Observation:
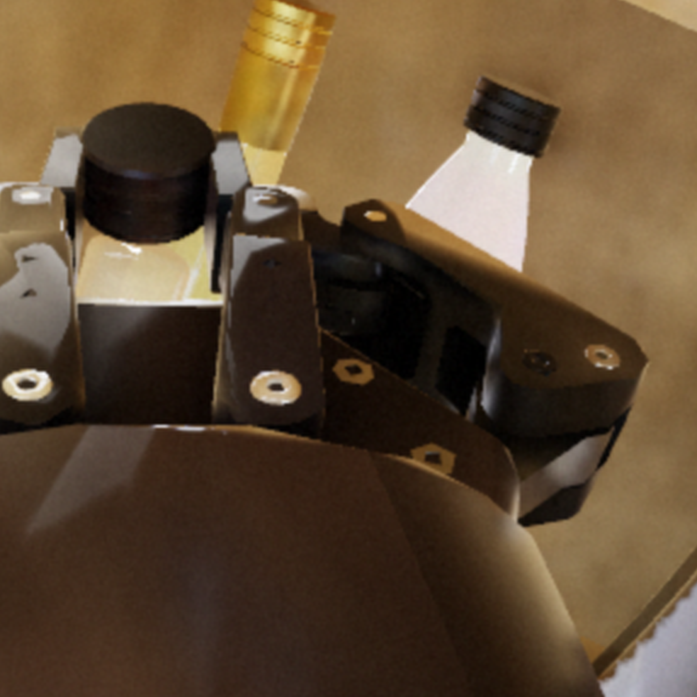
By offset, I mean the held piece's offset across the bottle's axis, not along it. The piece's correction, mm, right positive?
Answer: 2.3 mm
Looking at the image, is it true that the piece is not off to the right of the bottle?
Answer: Yes
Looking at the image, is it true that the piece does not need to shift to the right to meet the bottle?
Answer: No
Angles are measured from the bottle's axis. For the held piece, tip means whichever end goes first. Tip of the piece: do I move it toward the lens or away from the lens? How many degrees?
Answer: Toward the lens, 15°
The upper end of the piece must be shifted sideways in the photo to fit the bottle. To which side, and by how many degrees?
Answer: Right, 12°
